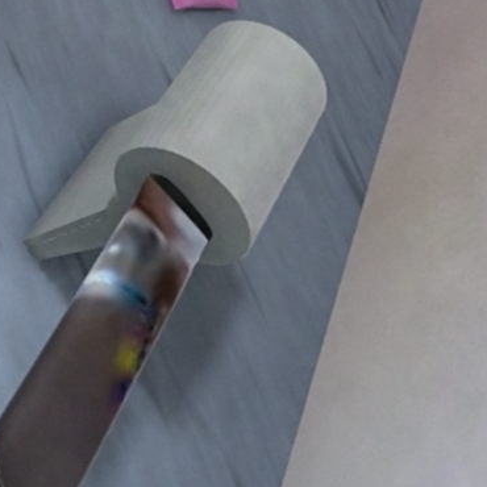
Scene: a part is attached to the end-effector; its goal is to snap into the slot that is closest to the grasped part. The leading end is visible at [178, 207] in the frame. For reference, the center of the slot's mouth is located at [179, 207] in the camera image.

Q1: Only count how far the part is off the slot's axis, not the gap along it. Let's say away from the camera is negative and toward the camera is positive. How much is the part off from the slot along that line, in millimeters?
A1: +4.5 mm
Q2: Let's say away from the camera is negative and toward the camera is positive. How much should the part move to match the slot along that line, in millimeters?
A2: -4.5 mm
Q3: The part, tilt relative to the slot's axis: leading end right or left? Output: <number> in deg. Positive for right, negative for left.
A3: -2.0
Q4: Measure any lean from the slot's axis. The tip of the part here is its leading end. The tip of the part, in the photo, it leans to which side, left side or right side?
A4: left
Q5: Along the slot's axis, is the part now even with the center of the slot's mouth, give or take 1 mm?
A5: no
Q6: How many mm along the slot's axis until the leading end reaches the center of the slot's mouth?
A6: 3.2 mm
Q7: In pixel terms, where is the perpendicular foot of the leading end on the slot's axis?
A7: [173, 216]
